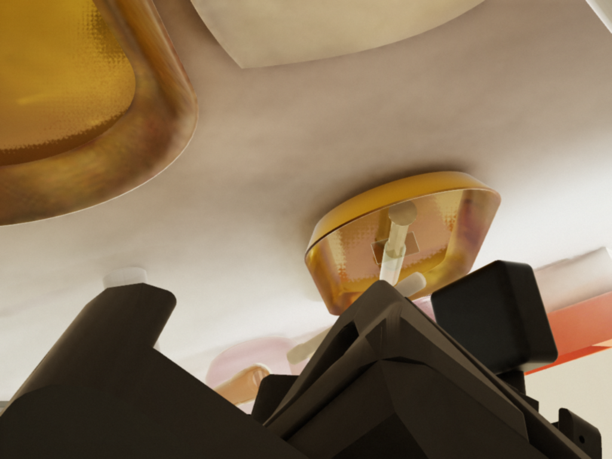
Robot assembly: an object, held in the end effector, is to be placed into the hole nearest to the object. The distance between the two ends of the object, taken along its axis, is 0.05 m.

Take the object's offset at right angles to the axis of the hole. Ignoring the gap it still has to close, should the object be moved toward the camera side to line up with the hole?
Yes
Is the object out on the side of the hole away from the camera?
Yes
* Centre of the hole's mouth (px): (260, 379)
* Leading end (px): (293, 357)
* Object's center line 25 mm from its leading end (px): (349, 322)
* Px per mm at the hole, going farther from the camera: 3.1
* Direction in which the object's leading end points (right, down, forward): [-0.54, 0.45, 0.71]
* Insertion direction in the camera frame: [-0.53, 0.46, 0.71]
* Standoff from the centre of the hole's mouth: 15 mm
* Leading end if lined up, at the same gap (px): (288, 361)
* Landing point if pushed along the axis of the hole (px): (265, 375)
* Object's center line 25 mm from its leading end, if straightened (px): (348, 321)
